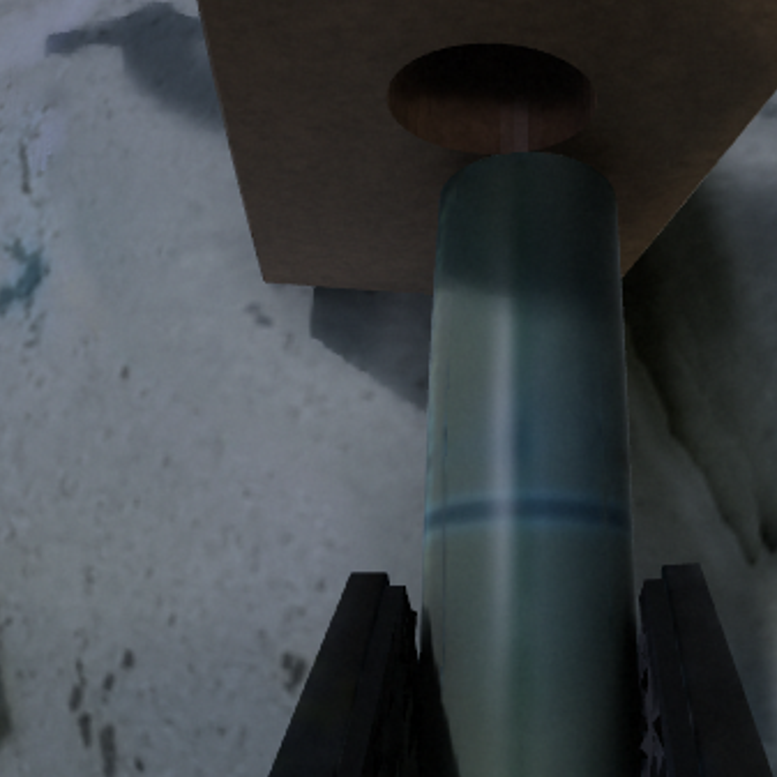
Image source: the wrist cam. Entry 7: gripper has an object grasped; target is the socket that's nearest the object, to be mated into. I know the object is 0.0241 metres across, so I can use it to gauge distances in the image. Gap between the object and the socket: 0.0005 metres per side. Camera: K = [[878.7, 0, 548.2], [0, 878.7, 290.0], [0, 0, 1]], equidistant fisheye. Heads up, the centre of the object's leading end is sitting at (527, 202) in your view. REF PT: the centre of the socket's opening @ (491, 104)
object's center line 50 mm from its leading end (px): (528, 574)
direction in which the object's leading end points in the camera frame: [-0.01, -0.89, 0.46]
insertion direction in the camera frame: [0.00, -0.94, 0.34]
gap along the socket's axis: 4 mm
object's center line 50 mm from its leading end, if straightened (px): (525, 579)
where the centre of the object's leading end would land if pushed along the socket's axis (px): (528, 173)
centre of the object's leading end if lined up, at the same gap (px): (490, 135)

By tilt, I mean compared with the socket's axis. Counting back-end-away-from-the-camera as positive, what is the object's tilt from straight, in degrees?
-8 degrees

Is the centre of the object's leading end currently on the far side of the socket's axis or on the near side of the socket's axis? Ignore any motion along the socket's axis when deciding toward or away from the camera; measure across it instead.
far side

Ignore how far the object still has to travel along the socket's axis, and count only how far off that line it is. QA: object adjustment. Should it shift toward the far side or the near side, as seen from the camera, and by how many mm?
Near side, 18 mm
